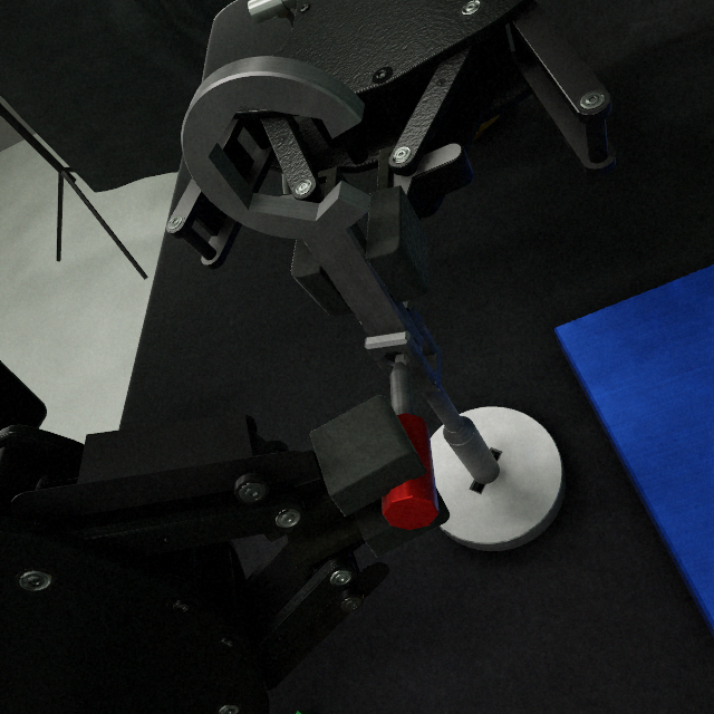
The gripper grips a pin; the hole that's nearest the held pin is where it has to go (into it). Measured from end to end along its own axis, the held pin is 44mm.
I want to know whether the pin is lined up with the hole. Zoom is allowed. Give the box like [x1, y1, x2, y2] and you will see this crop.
[320, 290, 480, 450]
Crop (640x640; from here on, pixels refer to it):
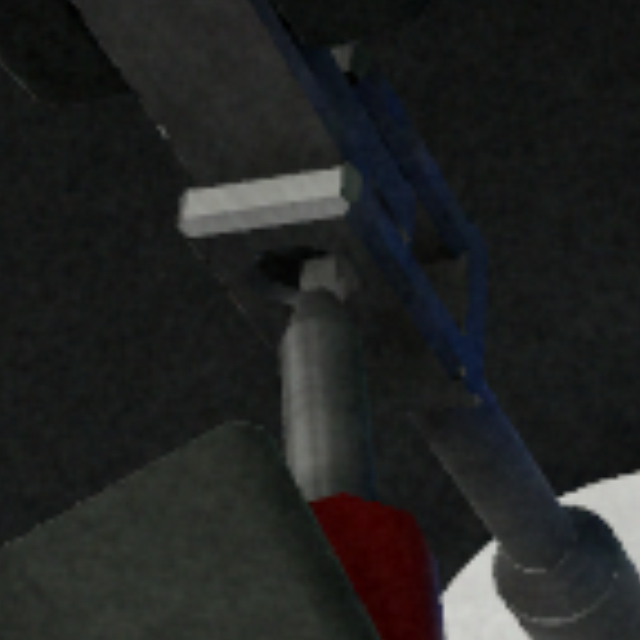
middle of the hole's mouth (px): (301, 275)
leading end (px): (317, 301)
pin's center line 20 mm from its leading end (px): (335, 536)
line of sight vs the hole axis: 59.2 deg
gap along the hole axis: 2 mm
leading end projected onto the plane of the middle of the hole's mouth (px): (320, 269)

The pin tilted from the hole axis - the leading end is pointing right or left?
left

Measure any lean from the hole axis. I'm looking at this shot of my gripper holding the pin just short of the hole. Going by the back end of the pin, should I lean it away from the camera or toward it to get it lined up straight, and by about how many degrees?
Away from the camera, 19.8°

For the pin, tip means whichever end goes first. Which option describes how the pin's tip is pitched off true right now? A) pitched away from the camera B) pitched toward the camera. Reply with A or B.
A

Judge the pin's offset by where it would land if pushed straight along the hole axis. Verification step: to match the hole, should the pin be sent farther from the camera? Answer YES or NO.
YES
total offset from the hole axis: 2 mm
